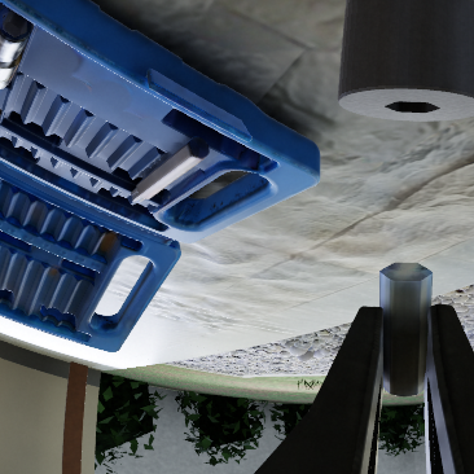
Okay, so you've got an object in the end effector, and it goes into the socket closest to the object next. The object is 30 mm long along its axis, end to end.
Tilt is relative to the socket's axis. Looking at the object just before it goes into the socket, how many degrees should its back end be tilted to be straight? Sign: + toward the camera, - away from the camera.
+14°
